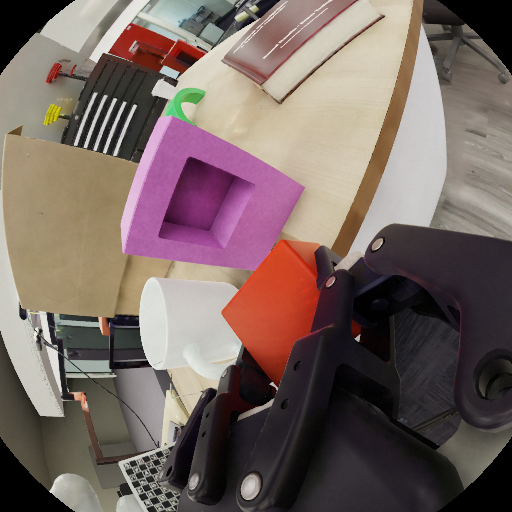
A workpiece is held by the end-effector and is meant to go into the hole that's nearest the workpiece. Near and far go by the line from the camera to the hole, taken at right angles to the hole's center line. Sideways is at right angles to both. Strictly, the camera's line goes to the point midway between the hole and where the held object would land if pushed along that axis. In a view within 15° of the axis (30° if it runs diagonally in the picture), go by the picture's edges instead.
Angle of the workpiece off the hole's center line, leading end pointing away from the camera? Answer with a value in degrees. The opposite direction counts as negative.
-18

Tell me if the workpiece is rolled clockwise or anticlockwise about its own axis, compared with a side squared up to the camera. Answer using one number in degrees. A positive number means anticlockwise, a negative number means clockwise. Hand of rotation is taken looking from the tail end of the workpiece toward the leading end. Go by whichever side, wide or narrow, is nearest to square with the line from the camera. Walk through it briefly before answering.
Across its leading end, its midline runs from (247, 302) to (302, 239)
Square to the camera, that would run from (238, 303) to (307, 243)
So it's rolled about 25° anticlockwise
Final answer: 25

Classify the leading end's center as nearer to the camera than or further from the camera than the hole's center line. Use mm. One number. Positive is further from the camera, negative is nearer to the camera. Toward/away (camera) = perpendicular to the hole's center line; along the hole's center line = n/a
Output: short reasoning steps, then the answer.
Leading end at (272, 273), hole at (208, 208)
Gap along the axis ≈ 55.1 mm
Pushed straight in, it lands at (228, 229)
Its miss has a component of 29.2 px further from the camera
Scale that way ≈ 1.16 px/mm
Offset = 29.2 / 1.16 = 25.2 mm
Final answer: 25.2

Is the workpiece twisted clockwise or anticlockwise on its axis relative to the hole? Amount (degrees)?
1° clockwise

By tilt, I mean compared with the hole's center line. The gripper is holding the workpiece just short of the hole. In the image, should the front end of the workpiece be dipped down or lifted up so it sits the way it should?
down

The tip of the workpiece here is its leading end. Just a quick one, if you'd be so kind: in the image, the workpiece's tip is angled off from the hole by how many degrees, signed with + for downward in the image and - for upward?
-4°

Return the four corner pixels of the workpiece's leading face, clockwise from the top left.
(279, 236), (317, 241), (268, 295), (218, 311)

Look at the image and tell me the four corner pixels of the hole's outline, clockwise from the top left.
(188, 155), (256, 185), (224, 249), (156, 237)

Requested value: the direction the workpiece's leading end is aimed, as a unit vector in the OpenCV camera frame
[-0.60, -0.70, 0.39]

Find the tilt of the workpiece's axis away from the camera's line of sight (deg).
73

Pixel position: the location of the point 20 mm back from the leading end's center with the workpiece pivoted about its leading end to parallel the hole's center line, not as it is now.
(295, 296)

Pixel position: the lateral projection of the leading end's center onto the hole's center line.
(251, 252)
